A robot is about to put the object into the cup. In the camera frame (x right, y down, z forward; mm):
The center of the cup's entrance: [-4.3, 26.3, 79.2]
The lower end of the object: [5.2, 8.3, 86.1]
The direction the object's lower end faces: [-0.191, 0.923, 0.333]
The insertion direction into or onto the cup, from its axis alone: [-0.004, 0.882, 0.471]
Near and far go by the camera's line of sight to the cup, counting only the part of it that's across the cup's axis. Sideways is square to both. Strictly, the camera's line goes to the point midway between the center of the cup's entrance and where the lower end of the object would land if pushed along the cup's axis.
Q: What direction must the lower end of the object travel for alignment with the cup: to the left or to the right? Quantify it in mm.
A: Left, 9.3 mm

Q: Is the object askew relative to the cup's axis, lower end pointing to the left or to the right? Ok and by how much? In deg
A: Left, 11°

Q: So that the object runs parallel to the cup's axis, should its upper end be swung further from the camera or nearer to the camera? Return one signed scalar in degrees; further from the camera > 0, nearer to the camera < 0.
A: -8

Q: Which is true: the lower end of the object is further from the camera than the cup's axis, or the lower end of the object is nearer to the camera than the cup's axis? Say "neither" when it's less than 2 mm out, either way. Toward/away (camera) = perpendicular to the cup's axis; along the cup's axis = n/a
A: Further
